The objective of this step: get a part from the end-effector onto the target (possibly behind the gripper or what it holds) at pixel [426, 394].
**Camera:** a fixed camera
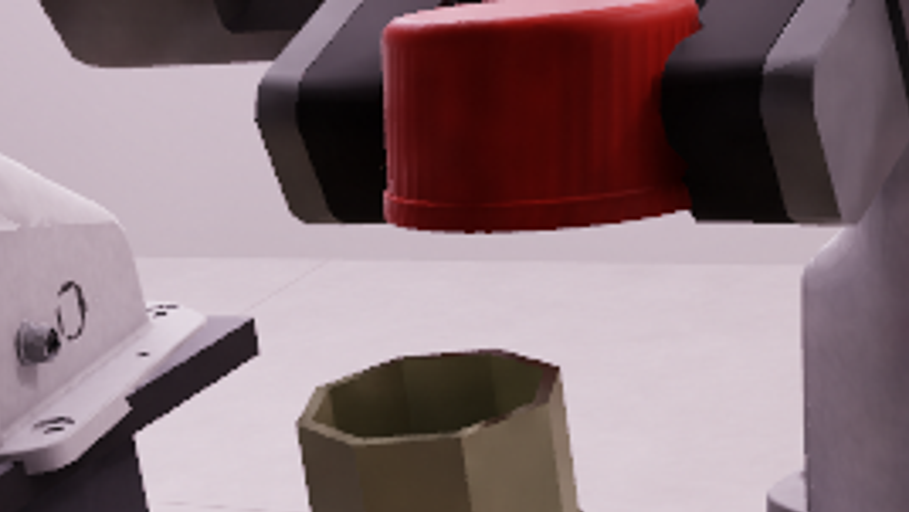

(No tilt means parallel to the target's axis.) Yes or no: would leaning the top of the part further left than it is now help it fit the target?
yes
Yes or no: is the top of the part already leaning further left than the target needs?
no
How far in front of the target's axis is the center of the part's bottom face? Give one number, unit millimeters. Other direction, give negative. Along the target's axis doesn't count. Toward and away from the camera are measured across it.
-10.1
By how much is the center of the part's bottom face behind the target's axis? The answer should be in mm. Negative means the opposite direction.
10.1
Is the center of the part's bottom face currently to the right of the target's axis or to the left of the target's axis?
Right
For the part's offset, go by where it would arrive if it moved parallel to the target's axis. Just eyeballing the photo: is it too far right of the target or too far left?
It's too far right.
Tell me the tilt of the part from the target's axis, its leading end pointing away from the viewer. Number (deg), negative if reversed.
-7
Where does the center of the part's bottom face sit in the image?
[548, 207]
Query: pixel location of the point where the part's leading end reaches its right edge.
[715, 194]
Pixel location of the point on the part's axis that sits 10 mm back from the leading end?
[542, 102]
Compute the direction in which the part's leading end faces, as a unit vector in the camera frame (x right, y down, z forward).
[0.10, 0.97, 0.23]
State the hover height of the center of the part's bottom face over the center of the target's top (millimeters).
13.4
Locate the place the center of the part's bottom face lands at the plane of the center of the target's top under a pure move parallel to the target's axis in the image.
[566, 339]
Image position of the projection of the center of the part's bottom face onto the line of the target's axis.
[405, 259]
